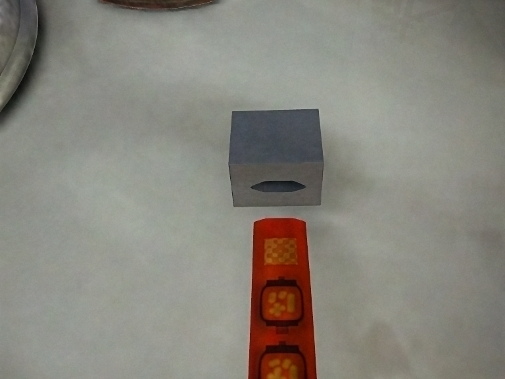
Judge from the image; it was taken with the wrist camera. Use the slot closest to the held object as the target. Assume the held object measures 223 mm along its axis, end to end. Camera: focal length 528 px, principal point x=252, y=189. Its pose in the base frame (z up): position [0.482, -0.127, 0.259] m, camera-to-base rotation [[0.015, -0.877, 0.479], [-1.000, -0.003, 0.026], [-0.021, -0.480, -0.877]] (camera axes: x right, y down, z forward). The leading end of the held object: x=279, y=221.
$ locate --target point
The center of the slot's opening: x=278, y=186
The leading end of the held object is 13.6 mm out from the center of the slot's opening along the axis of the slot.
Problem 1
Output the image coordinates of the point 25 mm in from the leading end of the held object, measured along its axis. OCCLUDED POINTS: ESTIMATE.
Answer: x=280, y=267
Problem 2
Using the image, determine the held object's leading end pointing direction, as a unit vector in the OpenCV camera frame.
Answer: [0.02, -0.68, 0.73]
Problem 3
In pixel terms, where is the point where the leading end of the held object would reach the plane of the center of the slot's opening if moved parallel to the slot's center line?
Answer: x=279, y=197
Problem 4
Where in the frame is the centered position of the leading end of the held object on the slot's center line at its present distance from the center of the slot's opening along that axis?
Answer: x=278, y=210
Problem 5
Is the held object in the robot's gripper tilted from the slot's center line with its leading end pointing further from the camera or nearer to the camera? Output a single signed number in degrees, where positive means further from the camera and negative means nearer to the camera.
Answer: 5
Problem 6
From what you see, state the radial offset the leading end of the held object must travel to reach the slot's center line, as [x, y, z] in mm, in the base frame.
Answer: [1.6, 0.4, 6.8]
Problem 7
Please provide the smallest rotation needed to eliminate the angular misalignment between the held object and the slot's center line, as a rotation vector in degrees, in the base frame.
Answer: [0, -5, 0]
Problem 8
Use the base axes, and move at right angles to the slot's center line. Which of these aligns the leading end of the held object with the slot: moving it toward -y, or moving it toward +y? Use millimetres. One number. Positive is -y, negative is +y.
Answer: -0.4
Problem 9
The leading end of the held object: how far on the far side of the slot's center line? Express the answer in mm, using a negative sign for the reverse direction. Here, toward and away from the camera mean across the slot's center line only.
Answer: 7.0
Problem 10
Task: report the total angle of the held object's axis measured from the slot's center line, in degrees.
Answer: 5
